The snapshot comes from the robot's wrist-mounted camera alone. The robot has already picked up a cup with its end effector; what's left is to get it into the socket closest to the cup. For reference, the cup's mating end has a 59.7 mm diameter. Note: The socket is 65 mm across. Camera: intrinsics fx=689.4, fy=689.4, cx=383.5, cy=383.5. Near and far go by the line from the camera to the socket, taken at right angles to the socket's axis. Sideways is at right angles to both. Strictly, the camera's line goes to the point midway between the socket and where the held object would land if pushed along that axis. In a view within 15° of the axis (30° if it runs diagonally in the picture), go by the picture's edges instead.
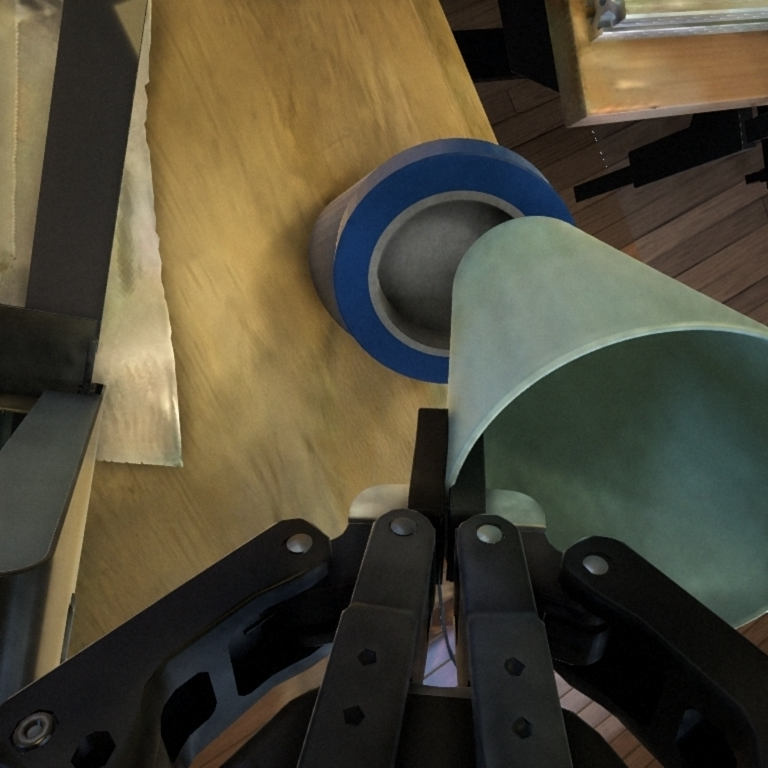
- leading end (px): (526,288)
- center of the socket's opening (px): (457,279)
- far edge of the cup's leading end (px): (547,349)
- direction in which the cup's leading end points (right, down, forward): [-0.02, -0.49, 0.87]
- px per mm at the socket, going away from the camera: 2.3
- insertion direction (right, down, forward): [-0.02, -0.53, 0.85]
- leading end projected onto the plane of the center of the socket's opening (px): (516,267)
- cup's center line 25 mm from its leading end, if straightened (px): (540,318)

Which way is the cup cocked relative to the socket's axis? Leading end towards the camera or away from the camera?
away

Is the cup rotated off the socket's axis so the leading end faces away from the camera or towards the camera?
away

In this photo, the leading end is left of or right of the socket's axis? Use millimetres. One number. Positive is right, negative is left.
23.5

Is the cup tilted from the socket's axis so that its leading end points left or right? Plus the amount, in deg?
1° left

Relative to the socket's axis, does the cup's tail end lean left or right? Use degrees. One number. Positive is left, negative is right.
-1
